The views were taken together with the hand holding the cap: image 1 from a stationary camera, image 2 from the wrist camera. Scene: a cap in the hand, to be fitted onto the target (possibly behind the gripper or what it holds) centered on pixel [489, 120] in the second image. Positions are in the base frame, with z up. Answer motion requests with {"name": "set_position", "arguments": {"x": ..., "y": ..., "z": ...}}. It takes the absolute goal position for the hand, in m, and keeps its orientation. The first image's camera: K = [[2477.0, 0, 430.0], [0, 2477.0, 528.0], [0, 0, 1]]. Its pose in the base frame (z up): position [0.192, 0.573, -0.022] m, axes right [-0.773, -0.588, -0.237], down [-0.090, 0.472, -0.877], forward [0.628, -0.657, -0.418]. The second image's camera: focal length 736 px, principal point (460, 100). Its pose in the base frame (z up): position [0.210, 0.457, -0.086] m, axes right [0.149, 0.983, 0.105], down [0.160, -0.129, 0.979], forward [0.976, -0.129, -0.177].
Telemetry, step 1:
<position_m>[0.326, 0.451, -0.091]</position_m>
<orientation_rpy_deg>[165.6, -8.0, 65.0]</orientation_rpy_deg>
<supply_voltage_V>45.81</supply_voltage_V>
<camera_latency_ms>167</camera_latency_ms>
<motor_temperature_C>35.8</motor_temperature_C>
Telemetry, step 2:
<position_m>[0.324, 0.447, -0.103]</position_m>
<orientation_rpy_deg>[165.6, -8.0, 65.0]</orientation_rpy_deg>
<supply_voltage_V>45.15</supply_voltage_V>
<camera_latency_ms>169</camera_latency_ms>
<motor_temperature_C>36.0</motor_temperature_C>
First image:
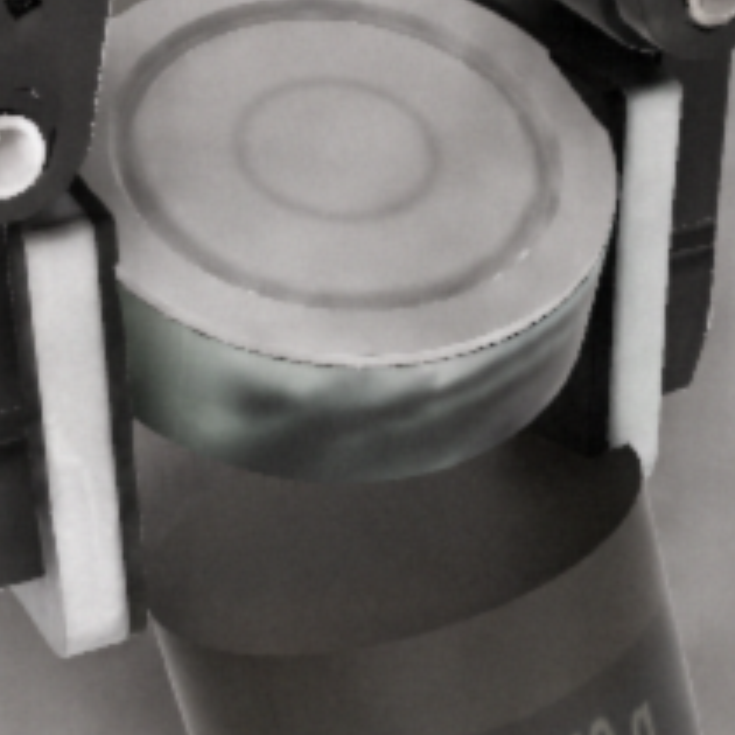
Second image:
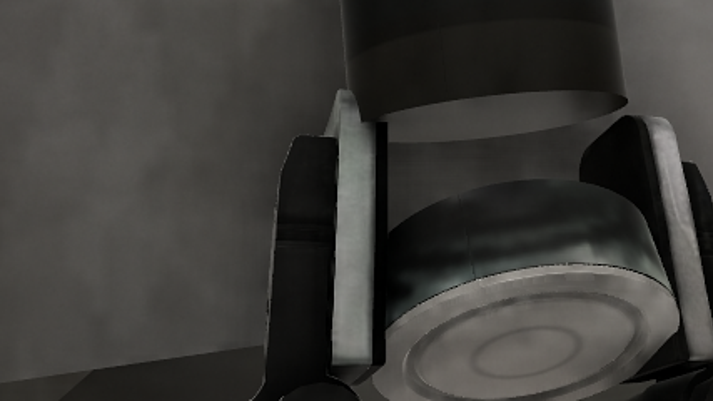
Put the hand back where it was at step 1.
{"name": "set_position", "arguments": {"x": 0.326, "y": 0.451, "z": -0.091}}
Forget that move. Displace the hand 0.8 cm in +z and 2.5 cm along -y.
{"name": "set_position", "arguments": {"x": 0.324, "y": 0.422, "z": -0.095}}
